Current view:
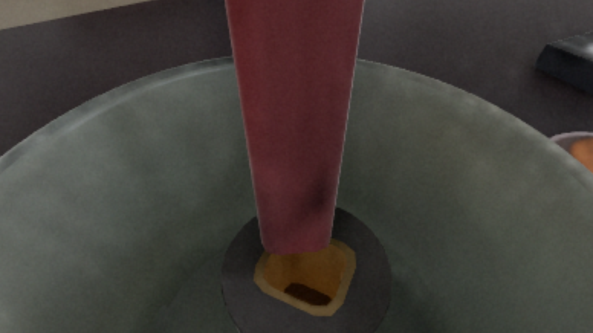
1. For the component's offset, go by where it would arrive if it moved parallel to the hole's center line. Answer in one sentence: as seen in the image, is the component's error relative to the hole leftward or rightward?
Its error is leftward.
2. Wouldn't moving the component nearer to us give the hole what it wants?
Yes
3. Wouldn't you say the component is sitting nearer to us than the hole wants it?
No
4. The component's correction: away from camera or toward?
Toward the camera.
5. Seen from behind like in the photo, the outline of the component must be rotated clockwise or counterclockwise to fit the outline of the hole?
clockwise
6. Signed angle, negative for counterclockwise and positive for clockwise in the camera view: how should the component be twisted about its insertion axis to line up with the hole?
31°
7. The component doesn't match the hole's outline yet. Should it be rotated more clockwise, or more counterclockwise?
It should be rotated more clockwise.
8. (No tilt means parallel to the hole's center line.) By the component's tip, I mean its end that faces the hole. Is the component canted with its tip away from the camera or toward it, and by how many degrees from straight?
Tip toward the camera, 3°
